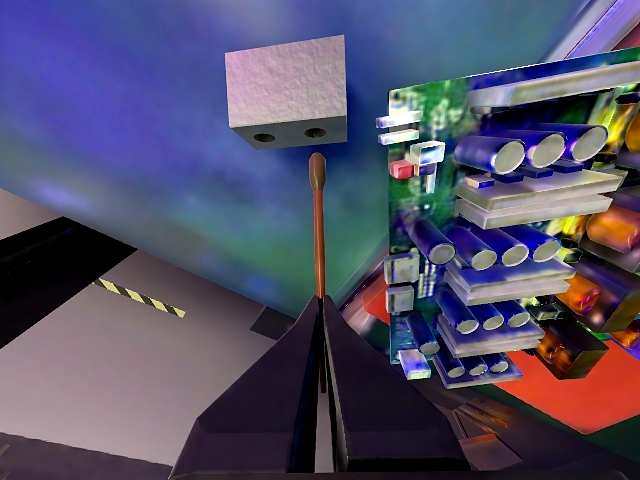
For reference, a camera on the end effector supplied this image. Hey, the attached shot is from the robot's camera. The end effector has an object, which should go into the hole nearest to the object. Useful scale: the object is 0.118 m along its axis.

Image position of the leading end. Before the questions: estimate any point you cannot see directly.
(317, 154)
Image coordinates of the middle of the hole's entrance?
(315, 133)
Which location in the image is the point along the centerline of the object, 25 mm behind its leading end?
(318, 200)
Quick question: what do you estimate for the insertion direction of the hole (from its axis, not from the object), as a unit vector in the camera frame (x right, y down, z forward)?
[-0.04, -1.00, -0.05]
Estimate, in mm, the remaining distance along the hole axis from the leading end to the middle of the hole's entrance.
12.4 mm
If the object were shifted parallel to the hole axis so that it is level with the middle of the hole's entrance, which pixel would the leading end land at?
(316, 131)
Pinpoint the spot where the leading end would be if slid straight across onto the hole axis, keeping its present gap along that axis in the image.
(316, 156)
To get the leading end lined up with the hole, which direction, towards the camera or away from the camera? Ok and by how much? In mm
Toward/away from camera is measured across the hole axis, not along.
2.4 mm away
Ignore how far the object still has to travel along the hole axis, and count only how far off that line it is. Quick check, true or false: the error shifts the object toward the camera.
True
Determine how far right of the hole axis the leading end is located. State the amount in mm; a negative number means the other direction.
0.6
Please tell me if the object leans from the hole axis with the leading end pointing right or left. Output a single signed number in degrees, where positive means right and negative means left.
1
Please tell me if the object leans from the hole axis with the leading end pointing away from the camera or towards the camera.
Away
